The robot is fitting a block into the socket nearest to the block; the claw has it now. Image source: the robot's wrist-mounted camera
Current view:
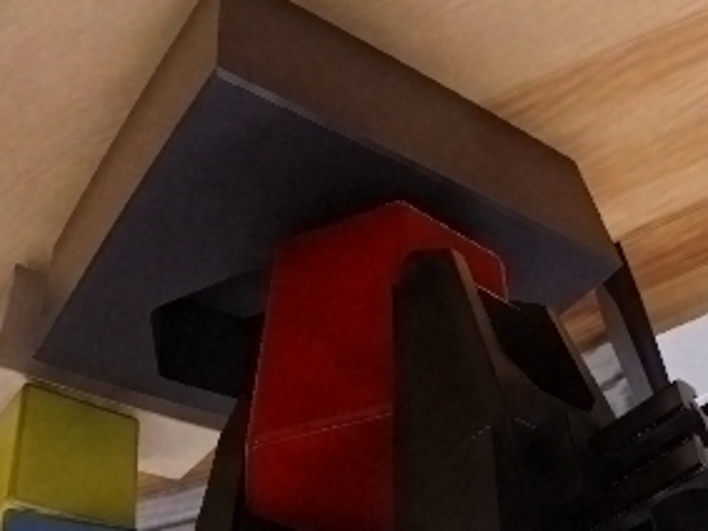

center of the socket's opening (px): (252, 343)
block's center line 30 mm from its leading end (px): (384, 436)
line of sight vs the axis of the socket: 54°
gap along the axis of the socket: 7 mm
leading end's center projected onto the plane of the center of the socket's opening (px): (378, 264)

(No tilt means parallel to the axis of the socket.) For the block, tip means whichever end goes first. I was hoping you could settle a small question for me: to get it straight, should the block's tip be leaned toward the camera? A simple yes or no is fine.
Yes

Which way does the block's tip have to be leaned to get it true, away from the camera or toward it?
Toward

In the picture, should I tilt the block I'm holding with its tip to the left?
Yes

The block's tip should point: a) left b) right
a

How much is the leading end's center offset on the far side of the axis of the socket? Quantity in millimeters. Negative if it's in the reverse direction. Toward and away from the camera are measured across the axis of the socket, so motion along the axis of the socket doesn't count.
-20

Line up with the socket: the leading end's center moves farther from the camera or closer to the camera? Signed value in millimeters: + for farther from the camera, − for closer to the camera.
+20

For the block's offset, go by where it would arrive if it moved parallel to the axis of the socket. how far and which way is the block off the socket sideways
25 mm right

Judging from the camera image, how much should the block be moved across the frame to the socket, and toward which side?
25 mm toward the left
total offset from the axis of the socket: 32 mm
